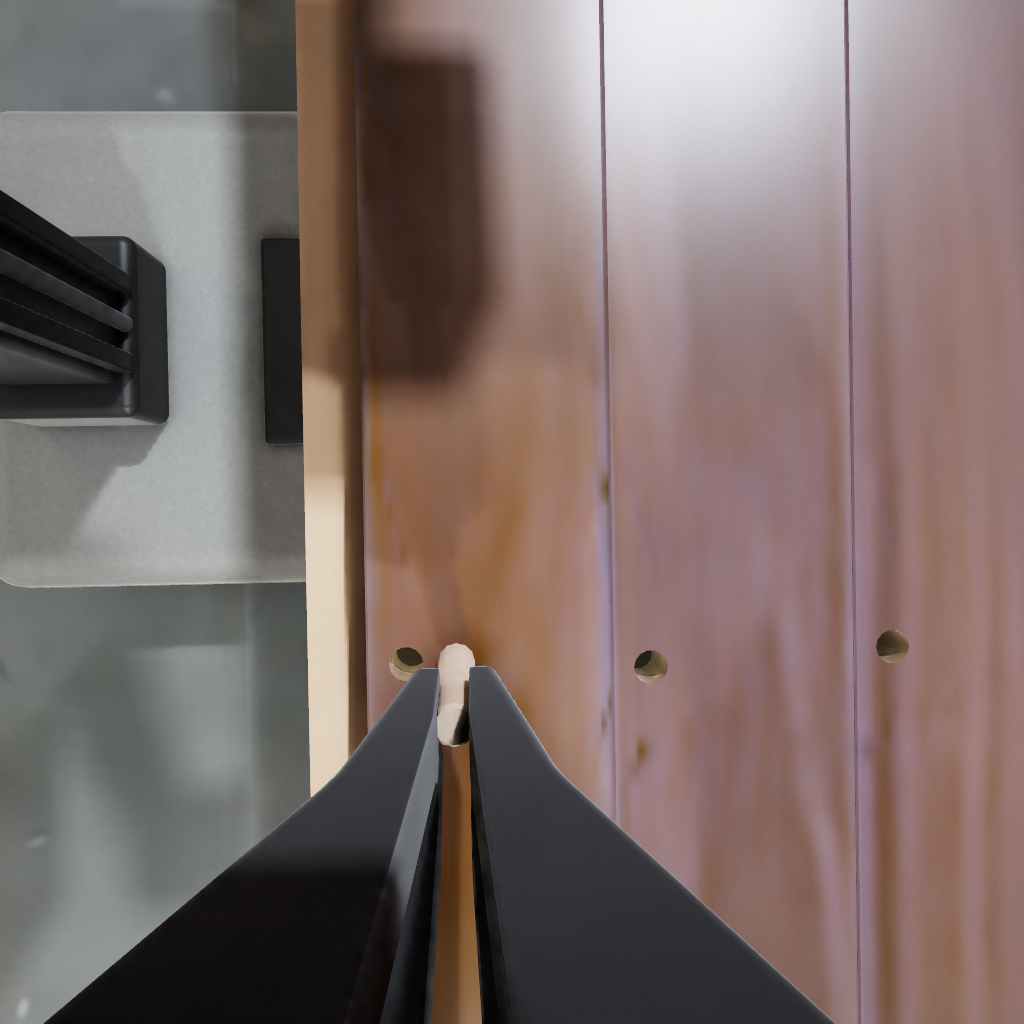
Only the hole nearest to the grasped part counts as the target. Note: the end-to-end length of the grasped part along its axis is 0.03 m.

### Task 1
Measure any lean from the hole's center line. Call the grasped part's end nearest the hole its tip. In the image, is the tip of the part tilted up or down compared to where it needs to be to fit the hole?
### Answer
up
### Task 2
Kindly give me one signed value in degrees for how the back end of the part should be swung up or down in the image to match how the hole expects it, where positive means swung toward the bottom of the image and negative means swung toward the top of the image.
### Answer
-5°
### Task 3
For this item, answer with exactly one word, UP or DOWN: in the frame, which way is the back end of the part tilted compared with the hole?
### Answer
DOWN
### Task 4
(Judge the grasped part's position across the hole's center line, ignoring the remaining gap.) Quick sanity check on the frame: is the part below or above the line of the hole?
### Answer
Above
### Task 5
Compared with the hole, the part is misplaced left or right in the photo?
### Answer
Right
